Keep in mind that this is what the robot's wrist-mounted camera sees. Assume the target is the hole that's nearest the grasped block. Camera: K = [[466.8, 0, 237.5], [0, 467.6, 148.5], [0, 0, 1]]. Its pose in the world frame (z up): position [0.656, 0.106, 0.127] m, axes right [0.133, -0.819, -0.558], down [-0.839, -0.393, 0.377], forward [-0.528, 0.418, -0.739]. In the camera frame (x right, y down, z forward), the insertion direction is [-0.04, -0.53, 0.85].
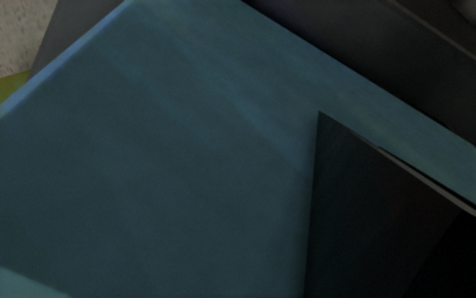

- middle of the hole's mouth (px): (241, 178)
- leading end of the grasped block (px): (244, 184)
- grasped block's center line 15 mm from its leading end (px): (239, 241)
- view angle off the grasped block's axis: 34°
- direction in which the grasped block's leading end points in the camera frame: [0.06, -0.50, 0.86]
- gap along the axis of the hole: 0.80 cm
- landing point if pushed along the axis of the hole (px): (242, 159)
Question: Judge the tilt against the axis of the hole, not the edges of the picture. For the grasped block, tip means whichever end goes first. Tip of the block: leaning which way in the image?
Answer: Right
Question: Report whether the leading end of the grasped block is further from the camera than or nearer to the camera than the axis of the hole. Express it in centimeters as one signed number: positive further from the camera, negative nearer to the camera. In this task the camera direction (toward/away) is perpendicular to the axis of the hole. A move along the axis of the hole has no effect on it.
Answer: -0.42
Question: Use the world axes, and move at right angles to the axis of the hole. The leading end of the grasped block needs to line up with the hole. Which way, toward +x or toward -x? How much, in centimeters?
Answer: -x, 0.42 cm
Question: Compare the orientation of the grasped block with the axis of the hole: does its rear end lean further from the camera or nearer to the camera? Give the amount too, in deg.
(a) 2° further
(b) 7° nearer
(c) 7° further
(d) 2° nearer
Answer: d
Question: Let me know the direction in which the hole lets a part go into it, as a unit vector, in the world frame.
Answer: [-0.01, 0.60, -0.80]
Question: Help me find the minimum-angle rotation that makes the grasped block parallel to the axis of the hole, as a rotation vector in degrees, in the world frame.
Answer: [6, -1, -1]
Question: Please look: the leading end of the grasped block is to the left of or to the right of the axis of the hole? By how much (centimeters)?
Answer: right, 0.05 cm
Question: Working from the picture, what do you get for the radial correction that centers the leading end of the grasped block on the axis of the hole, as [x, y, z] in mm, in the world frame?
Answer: [-4.2, -0.3, -0.2]
